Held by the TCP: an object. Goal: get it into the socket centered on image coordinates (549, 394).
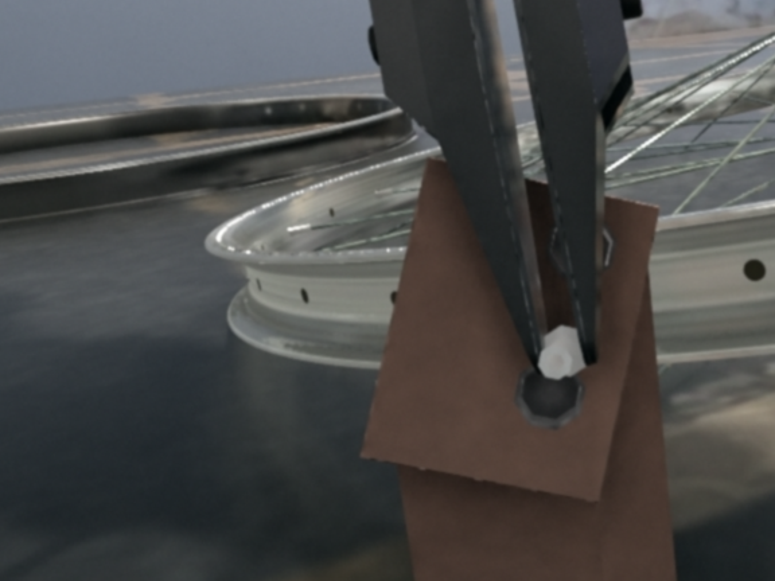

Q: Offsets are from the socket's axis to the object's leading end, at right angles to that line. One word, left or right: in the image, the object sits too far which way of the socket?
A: right
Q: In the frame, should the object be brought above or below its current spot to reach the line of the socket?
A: Below
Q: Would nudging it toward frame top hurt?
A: Yes
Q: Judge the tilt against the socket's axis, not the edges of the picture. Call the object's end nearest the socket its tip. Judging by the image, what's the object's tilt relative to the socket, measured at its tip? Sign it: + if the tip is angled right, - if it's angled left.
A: 7°
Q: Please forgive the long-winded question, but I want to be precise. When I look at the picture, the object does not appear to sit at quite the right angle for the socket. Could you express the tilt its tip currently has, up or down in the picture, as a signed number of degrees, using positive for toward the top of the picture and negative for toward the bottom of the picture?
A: +3°
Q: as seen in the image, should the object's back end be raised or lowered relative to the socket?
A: it should be raised.
